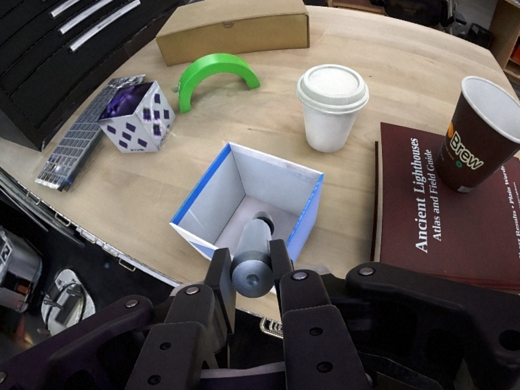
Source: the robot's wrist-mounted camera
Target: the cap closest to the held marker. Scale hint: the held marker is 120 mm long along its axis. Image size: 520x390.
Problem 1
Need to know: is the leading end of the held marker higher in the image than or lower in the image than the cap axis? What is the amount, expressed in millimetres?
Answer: Higher, 3.2 mm

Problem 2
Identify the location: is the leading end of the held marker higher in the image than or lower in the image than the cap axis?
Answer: Higher

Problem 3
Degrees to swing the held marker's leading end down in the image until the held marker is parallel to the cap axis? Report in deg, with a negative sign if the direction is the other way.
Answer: -3

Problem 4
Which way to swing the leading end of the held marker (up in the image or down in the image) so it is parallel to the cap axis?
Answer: Up

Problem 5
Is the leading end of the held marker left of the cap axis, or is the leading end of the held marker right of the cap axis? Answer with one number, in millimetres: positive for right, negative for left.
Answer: -3.9

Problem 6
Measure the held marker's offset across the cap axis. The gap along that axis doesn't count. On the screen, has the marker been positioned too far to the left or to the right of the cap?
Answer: It has been positioned too far to the left.
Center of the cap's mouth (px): [261, 228]
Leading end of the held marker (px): [257, 227]
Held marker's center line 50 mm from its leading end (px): [256, 241]
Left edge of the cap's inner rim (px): [251, 228]
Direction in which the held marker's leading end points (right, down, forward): [0.01, -0.06, 1.00]
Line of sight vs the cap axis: 15°
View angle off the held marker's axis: 11°

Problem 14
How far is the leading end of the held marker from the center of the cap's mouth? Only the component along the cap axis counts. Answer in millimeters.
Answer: Can't tell exactly from nearly end-on: roughly 0 to 15 mm. A side view would settle it.
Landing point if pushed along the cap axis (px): [257, 225]
